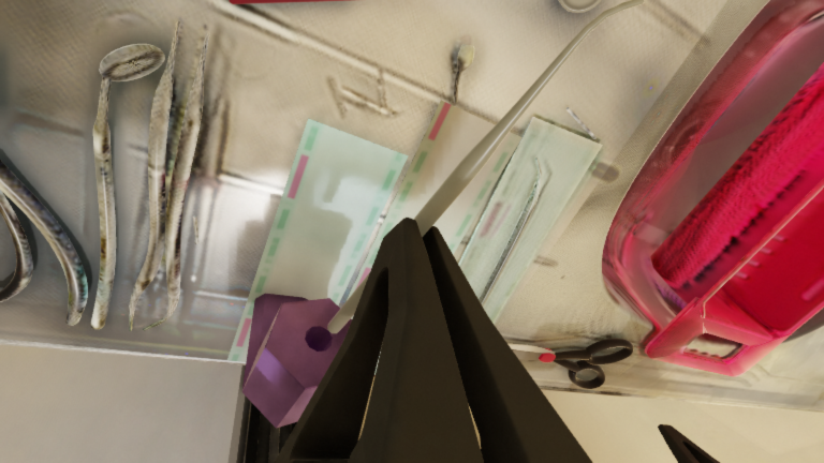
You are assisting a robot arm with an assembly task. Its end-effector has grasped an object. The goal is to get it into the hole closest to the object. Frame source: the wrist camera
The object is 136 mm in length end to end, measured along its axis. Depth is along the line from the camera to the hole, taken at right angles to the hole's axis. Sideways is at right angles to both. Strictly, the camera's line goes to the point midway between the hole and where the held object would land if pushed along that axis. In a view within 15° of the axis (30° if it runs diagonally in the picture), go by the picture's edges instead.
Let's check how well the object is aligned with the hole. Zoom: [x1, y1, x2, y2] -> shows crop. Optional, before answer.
[270, 280, 380, 390]
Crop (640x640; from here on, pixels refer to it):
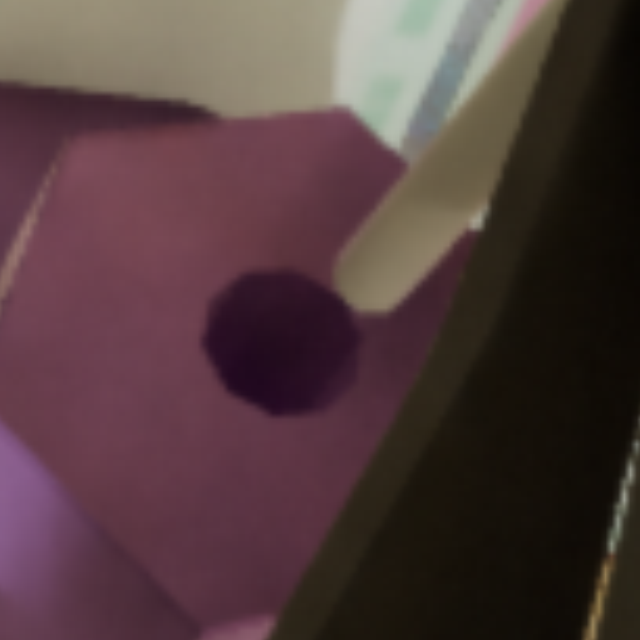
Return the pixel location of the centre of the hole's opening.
(283, 340)
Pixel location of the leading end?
(366, 282)
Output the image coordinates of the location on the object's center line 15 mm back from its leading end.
(457, 176)
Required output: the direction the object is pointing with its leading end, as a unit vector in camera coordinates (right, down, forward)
[-0.51, 0.61, 0.61]
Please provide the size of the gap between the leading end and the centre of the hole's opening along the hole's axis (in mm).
5
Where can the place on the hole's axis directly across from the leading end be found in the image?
(307, 305)
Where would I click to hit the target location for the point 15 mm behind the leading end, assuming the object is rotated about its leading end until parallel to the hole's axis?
(448, 164)
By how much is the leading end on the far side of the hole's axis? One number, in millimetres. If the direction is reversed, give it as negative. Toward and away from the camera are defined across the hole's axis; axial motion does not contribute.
4
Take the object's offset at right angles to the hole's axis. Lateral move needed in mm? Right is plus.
-2 mm
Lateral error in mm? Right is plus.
2 mm
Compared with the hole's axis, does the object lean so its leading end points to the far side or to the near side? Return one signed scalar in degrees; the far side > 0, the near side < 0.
1
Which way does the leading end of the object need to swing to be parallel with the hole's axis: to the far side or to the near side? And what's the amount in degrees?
1 degree to the near side
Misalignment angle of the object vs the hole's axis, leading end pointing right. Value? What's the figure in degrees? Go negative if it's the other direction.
-3
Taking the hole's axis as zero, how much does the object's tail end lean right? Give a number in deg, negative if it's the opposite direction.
3
